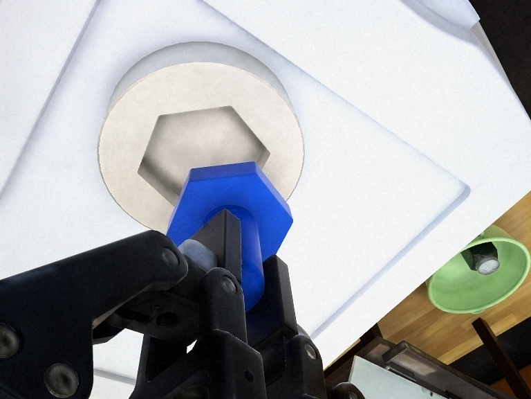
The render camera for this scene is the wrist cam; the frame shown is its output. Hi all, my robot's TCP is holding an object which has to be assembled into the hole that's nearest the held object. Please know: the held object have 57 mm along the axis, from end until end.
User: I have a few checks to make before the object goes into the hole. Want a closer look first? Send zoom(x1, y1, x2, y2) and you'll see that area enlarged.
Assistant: zoom(110, 70, 390, 350)
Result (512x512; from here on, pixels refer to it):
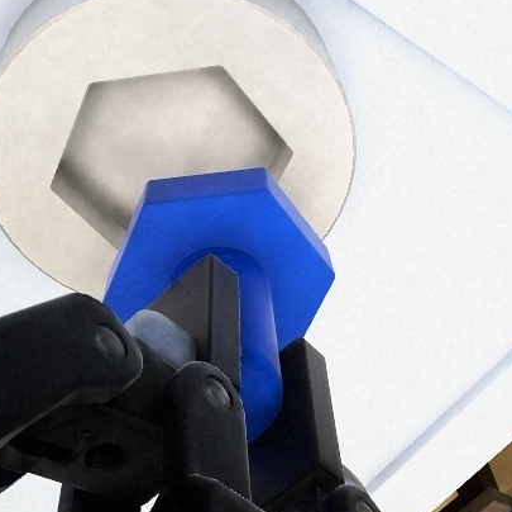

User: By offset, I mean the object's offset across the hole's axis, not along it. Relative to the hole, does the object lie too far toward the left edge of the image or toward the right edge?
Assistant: It lies too far toward the right edge.

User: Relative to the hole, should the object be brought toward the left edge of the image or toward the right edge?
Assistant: It should be brought toward the left edge.

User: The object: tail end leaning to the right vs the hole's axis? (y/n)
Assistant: no

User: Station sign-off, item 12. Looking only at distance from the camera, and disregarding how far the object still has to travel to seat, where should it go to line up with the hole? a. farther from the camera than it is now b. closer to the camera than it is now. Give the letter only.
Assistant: b

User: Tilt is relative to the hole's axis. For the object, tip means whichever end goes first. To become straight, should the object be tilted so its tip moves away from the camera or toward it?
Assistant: It should be tilted so its tip moves toward the camera.

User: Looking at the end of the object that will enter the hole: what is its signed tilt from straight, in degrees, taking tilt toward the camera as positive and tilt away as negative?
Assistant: -11°

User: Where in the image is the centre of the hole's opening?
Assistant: (172, 170)

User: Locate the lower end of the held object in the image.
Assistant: (218, 262)

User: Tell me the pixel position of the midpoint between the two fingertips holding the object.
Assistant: (232, 336)

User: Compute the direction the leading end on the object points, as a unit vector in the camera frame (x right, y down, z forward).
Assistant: [-0.08, -0.43, 0.90]

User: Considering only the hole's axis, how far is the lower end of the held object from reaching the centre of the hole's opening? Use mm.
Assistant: 16.4 mm

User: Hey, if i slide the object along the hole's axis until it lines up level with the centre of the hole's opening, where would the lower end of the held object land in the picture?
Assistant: (214, 222)
